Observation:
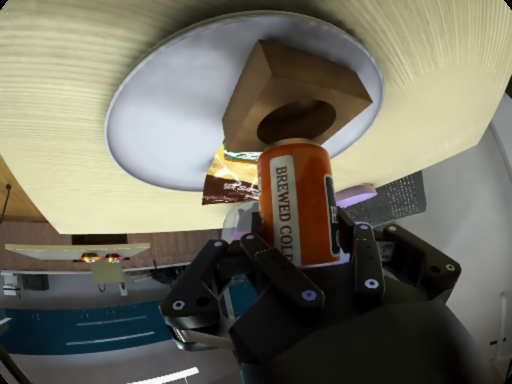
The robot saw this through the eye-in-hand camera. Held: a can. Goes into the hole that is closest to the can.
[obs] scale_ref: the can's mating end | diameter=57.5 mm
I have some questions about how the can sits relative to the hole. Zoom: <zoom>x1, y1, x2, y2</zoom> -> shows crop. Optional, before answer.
<zoom>180, 40, 450, 310</zoom>
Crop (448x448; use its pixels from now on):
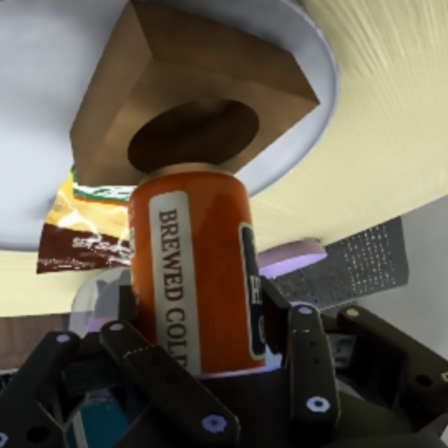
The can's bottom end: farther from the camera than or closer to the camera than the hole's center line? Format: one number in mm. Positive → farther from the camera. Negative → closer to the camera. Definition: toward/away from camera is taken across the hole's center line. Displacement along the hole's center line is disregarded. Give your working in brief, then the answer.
Leading end at (186, 183), hole at (194, 142)
Gap along the axis ≈ 5.8 mm
Pushed straight in, it lands at (183, 173)
Its miss has a component of 25.7 px farther from the camera
Scale that way ≈ 1.01 px/mm
Offset = 25.7 / 1.01 = 25.4 mm
Answer: +25.4
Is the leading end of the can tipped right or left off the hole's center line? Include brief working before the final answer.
Leading end at (186, 183)
50 mm back along its center line: (196, 287)
If it were straight, that would be at (213, 284)
The difference has a component of 17.7 px left
At about 2.23 px/mm, that's 17.7 / 2.23 = 7.9 mm
Its rear end leans asin(7.9 / 50) = 9° that way, so its leading end points right
Answer: right
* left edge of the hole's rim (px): (130, 163)
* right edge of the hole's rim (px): (259, 124)
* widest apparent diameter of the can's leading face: 97 px
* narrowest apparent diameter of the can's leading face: 39 px
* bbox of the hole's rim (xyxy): [127, 98, 259, 176]
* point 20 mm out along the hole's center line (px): (208, 184)
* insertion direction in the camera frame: [-0.20, -0.94, 0.27]
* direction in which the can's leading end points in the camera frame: [-0.05, -0.97, 0.23]
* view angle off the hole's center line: 60 degrees
